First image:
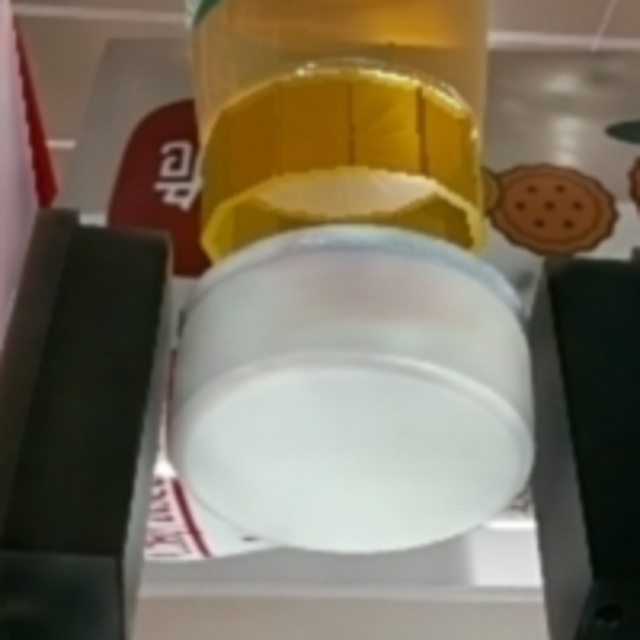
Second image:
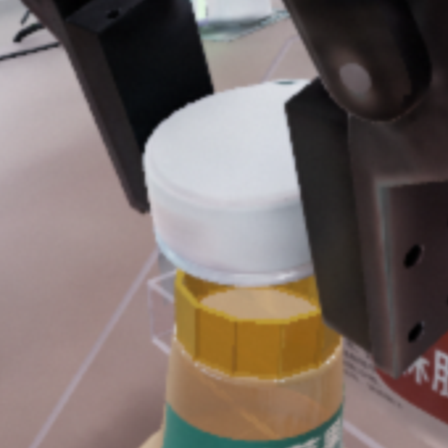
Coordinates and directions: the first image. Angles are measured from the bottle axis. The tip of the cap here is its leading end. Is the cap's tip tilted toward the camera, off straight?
No.
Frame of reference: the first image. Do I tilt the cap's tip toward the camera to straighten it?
Yes.
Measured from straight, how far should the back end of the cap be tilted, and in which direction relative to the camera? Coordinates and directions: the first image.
12°, away from the camera
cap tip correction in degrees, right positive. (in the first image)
-2
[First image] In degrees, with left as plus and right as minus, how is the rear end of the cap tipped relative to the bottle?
+2°
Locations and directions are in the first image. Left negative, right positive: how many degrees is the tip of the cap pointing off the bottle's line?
2°
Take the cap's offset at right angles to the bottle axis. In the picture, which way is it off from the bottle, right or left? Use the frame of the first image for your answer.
right
